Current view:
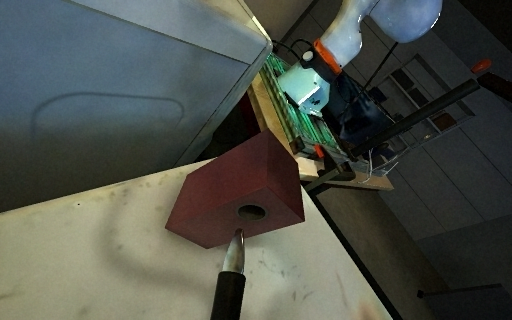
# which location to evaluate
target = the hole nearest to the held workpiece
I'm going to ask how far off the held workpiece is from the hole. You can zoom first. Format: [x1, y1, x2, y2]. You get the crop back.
[150, 140, 330, 320]
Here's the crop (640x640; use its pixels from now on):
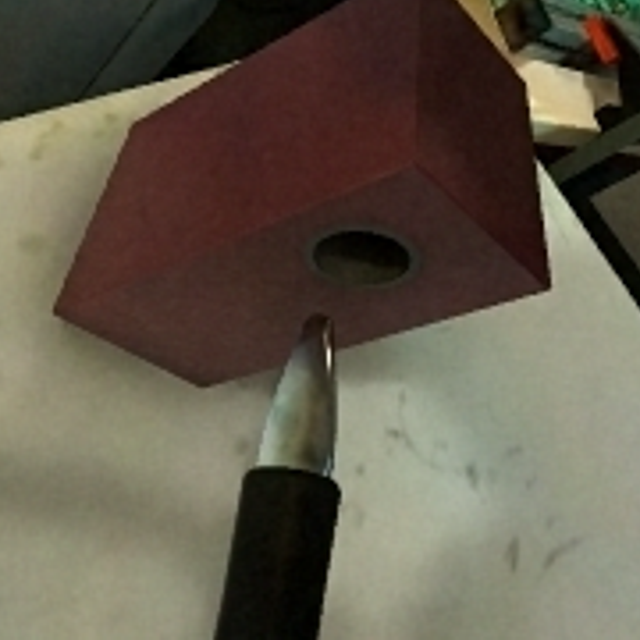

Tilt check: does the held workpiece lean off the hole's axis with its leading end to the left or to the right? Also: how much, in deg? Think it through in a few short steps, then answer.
Leading end at (320,317)
30 mm back along its center line: (274,598)
If it were straight, that would be at (283,597)
The difference has a component of 9.2 px to the left
At about 9.79 px/mm, that's 9.2 / 9.79 = 0.9 mm
Its back end leans asin(0.9 / 30) = 2° that way, so its leading end points to the right
Answer: right, 2 deg

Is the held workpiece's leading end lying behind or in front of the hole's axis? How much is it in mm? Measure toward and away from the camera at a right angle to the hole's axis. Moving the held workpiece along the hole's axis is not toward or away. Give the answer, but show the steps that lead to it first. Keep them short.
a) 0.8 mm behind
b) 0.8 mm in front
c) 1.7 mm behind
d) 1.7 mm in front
Leading end at (320,317), hole at (361,259)
Gap along the axis ≈ 8.3 mm
Pushed straight in, it lands at (327,261)
Its miss has a component of 6.4 px away from the viewer
Scale that way ≈ 3.8 px/mm
Offset = 6.4 / 3.8 = 1.7 mm
Answer: c

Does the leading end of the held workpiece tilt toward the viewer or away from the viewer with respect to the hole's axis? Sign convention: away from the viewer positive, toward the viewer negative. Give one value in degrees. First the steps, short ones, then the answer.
If it were straight, the held workpiece would be seen about 64° from end-on
It's seen about 67° from end-on
Its back end leans 67 - 64 = 3° away from the viewer, so its leading end points toward the viewer
Answer: -3
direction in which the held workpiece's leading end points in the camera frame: [0.10, -0.73, 0.68]
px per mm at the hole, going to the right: 7.2
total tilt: 4 deg
